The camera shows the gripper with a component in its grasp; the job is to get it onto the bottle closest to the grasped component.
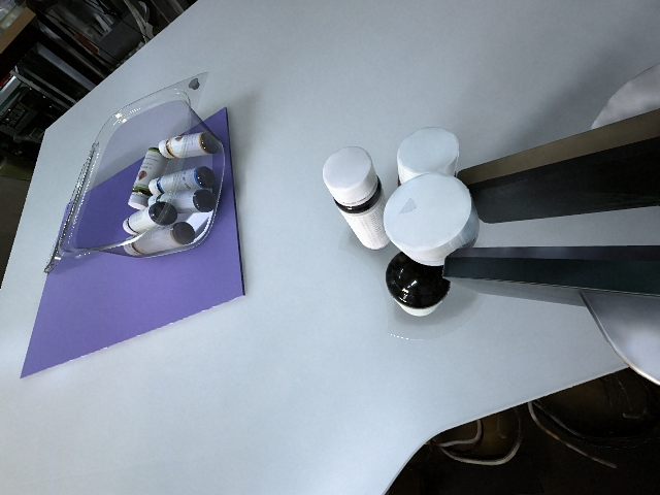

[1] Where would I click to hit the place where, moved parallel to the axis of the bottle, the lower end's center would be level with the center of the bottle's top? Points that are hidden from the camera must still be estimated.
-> [433, 246]
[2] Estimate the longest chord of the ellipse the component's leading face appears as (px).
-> 82
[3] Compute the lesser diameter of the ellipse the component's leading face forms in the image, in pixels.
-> 68
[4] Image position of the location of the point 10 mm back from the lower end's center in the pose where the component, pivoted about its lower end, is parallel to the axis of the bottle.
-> [438, 214]
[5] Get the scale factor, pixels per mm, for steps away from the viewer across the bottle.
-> 2.8
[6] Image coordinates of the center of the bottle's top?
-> [416, 271]
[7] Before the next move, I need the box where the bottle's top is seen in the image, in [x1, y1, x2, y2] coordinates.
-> [392, 249, 442, 295]
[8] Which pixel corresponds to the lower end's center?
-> [435, 229]
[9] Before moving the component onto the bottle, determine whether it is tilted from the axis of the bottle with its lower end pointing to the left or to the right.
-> right
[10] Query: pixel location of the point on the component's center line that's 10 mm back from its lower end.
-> [426, 216]
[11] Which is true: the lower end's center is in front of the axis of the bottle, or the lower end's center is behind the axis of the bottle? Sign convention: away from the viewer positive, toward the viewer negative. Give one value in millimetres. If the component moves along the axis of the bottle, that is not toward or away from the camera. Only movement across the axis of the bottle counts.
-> 9.6
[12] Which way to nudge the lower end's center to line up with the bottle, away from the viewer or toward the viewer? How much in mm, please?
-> 9.6 mm toward
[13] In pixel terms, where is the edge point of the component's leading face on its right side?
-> [479, 227]
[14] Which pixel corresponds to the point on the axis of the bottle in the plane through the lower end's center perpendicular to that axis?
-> [415, 260]
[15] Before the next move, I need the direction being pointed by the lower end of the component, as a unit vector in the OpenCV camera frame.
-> [0.59, 0.30, 0.75]
